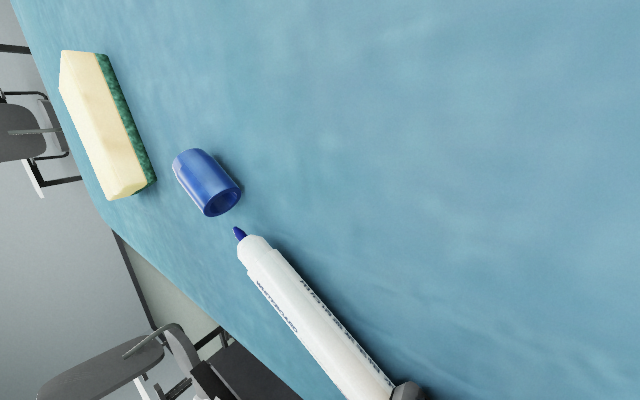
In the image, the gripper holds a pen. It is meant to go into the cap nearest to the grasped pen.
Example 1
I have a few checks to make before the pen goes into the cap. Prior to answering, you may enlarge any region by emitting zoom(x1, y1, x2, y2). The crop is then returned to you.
zoom(150, 160, 280, 290)
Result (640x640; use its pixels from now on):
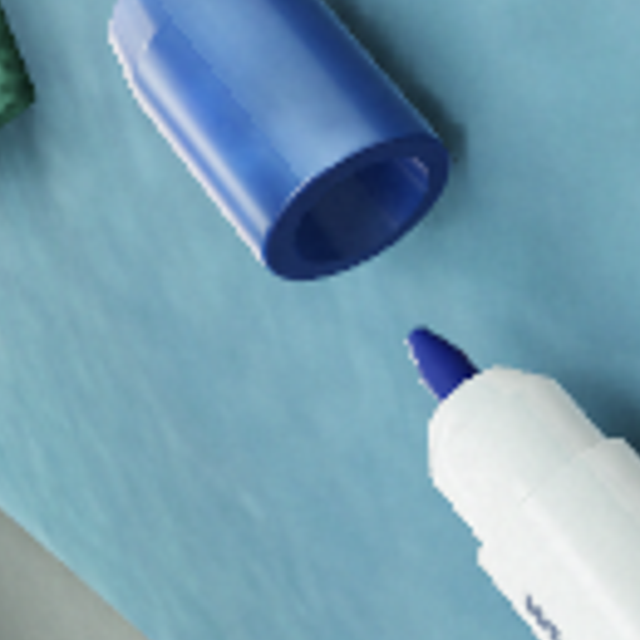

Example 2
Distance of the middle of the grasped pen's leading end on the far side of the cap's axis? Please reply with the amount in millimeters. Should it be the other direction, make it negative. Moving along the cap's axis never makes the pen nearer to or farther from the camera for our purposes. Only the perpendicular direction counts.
2.0

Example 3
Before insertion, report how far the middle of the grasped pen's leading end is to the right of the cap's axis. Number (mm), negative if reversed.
-3.1

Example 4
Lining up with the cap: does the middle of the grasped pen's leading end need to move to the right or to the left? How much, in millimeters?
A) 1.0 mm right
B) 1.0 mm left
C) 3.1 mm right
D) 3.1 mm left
C

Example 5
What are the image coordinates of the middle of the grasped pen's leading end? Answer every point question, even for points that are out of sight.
(415, 333)

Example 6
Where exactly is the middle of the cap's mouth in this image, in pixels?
(363, 211)

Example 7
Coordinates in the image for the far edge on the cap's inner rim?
(384, 238)

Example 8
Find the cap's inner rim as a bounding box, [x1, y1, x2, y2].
[293, 158, 428, 263]

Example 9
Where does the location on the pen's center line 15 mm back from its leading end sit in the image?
(517, 455)

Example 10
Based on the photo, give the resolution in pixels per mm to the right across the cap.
11.3

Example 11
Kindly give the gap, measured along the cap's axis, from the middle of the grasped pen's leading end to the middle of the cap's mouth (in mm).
12.1 mm

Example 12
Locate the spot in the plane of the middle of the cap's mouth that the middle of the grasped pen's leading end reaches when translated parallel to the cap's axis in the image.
(340, 239)
